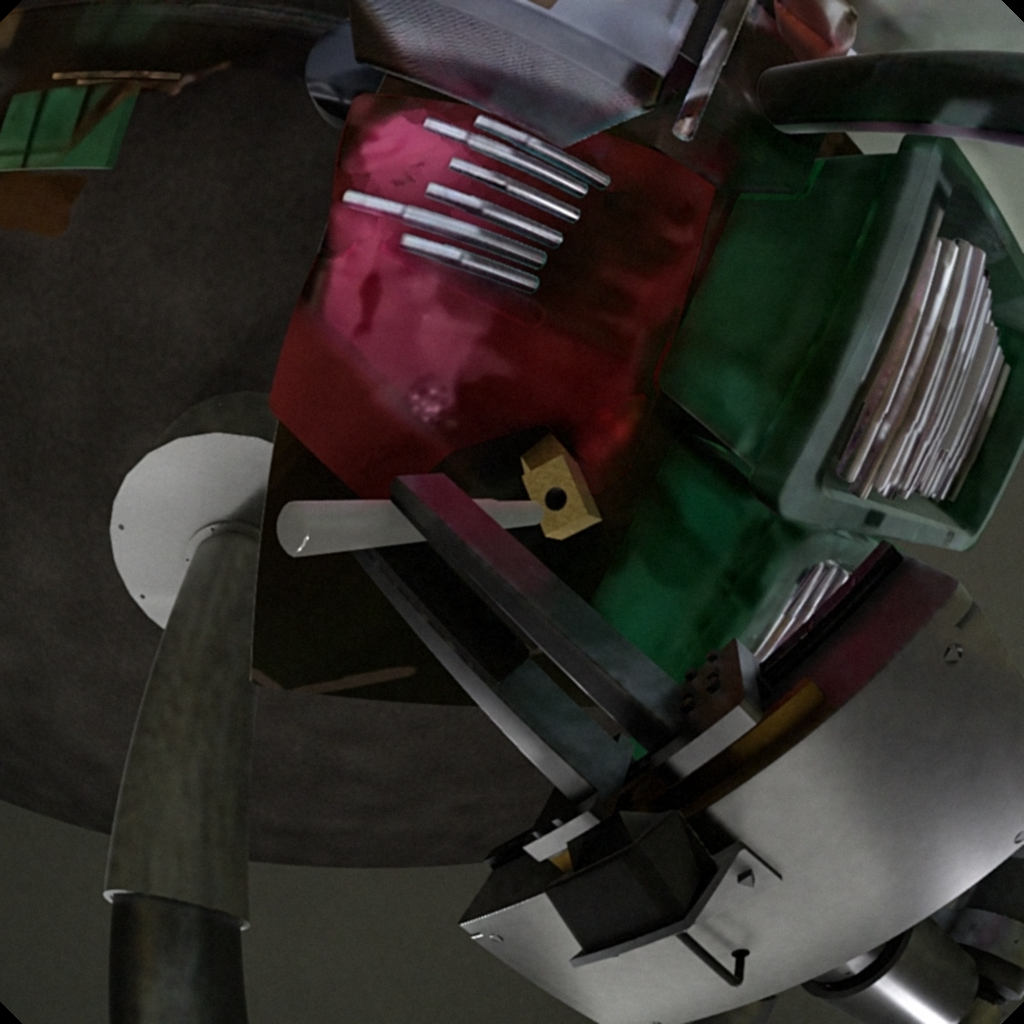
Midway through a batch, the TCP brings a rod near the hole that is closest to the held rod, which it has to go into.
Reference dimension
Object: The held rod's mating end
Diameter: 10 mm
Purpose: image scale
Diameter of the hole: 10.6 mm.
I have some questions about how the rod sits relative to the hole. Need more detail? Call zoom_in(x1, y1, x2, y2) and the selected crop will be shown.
zoom_in(480, 480, 580, 580)
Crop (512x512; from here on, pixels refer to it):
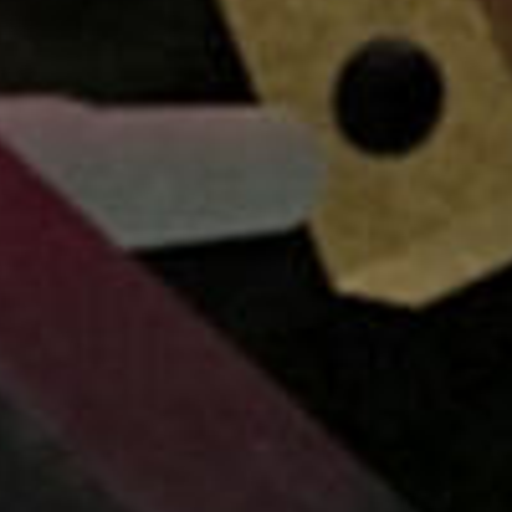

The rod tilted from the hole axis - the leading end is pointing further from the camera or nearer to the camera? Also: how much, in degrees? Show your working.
Leading end at (277, 168)
30 mm back along its center line: (107, 180)
If it were straight, that would be at (106, 118)
The difference has a component of 18.9 px nearer to the camera
At about 12.32 px/mm, that's 18.9 / 12.32 = 1.5 mm
Its rear end leans asin(1.5 / 30) = 3° that way, so its leading end points further from the camera
Answer: Further, 3°

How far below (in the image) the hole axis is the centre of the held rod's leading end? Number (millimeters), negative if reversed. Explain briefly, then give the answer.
Leading end at (277, 168), hole at (387, 97)
Gap along the axis ≈ 25.9 mm
Pushed straight in, it lands at (392, 202)
Its miss has a component of 97.3 px toward the bottom of the picture
Scale that way ≈ 10.93 px/mm
Offset = 97.3 / 10.93 = 8.9 mm
Answer: 8.9

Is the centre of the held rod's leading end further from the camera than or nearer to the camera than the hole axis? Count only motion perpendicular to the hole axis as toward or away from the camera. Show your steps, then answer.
Leading end at (277, 168), hole at (387, 97)
Gap along the axis ≈ 25.9 mm
Pushed straight in, it lands at (392, 202)
Its miss has a component of 38.8 px nearer to the camera
Scale that way ≈ 10.07 px/mm
Offset = 38.8 / 10.07 = 3.9 mm
Answer: Nearer

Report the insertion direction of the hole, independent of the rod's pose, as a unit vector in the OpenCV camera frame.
[0.45, 0.12, 0.89]

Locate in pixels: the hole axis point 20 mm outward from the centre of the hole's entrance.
(301, 63)

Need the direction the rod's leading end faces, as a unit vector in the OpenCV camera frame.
[0.44, -0.03, 0.90]

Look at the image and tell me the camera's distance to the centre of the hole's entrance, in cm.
23.0 cm

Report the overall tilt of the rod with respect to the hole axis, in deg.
8°

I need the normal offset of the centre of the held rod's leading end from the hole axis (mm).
9.7 mm
